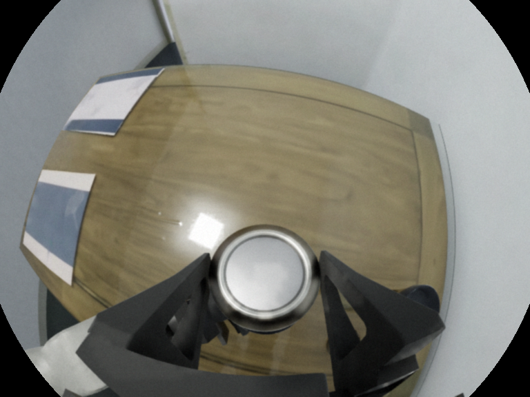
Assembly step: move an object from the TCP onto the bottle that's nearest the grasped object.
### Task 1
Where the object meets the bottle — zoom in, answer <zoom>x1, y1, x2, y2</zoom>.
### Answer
<zoom>140, 160, 370, 390</zoom>
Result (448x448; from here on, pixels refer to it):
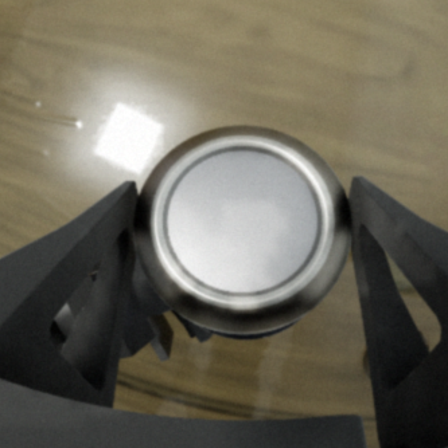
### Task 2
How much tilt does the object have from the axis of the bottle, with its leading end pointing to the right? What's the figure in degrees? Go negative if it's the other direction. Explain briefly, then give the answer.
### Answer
Leading end at [242, 227]
10 mm back along its center line: [242, 220]
If it were straight, that would be at [242, 230]
The difference has a component of 0.3 px to the right
At about 3.69 px/mm, that's 0.3 / 3.69 = 0.1 mm
Its back end leans asin(0.1 / 10) = 1° that way, so its leading end points to the left
Final answer: -1
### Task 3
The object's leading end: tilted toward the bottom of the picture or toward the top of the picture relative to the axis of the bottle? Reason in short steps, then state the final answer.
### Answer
Leading end at [242, 227]
10 mm back along its center line: [242, 220]
If it were straight, that would be at [242, 230]
The difference has a component of 10.2 px toward the top of the picture
At about 3.58 px/mm, that's 10.2 / 3.58 = 2.8 mm
Its back end leans asin(2.8 / 10) = 16° that way, so its leading end points toward the bottom of the picture
Final answer: down
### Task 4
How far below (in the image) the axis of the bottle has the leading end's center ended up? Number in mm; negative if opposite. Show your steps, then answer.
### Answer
Leading end at [242, 227], bottle at [245, 266]
Gap along the axis ≈ 25.0 mm
Pushed straight on, it lands at [243, 223]
Its miss has a component of 43.5 px toward the top of the picture
Scale that way ≈ 2.67 px/mm
Offset = 43.5 / 2.67 = 16.3 mm
Final answer: -16.3
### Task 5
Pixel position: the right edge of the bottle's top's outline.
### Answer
[327, 263]
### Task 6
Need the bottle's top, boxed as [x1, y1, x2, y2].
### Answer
[164, 187, 326, 340]
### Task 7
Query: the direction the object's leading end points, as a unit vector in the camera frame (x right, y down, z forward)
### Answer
[0.00, 0.58, 0.82]
